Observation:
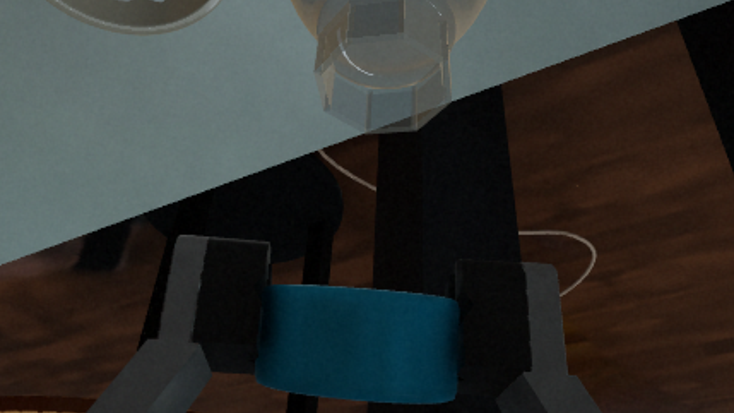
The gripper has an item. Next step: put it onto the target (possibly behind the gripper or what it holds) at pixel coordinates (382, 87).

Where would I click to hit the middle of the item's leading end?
(360, 292)
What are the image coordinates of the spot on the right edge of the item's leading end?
(459, 300)
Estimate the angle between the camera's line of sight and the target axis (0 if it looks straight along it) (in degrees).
43°
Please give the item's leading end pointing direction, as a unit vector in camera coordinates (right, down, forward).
[0.08, -0.97, 0.23]
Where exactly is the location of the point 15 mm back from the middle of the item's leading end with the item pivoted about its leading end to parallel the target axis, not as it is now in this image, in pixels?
(355, 382)
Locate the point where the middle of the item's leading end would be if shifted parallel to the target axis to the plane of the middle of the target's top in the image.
(369, 125)
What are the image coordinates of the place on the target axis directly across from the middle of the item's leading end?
(376, 256)
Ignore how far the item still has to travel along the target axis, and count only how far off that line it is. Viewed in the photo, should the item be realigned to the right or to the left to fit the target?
Right
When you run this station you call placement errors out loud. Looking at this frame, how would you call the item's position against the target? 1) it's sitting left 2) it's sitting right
1
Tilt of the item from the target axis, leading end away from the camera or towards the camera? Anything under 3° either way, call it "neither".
Towards
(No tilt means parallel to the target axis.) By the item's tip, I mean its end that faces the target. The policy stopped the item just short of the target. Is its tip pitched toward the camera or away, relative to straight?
Its tip is pitched toward the camera.
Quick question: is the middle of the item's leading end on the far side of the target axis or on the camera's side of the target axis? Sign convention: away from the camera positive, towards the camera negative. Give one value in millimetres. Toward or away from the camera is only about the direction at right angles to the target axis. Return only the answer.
10.1
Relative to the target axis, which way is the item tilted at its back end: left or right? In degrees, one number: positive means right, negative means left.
0
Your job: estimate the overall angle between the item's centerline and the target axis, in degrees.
29°
